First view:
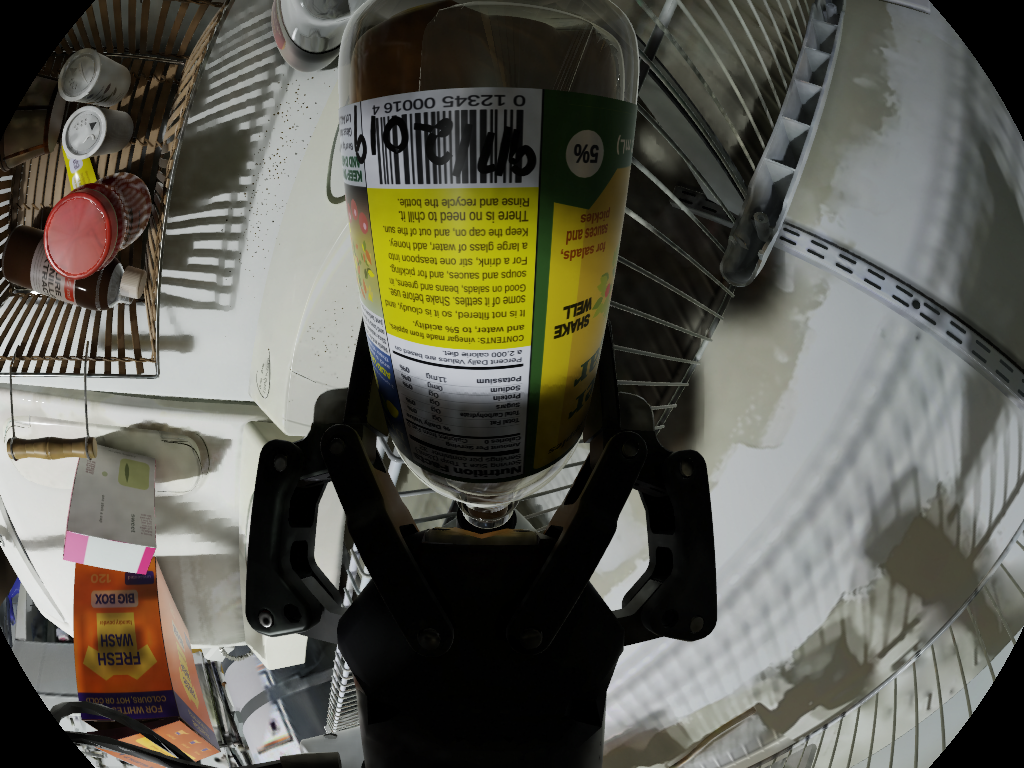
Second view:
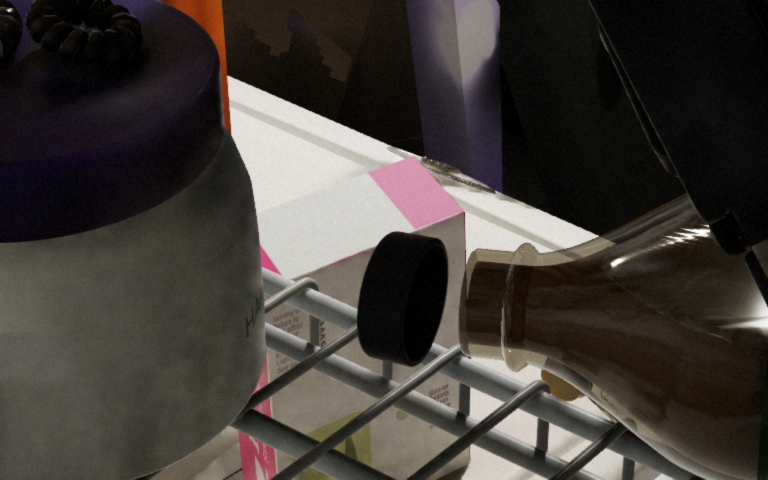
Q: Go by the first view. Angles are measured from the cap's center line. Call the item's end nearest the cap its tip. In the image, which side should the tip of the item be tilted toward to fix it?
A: Left
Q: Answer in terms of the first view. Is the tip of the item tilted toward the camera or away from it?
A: away
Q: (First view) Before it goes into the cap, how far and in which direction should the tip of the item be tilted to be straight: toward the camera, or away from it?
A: 7° toward the camera
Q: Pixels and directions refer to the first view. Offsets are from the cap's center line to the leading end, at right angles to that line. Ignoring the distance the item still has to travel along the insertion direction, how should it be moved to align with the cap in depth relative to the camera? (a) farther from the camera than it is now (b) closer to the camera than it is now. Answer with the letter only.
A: a
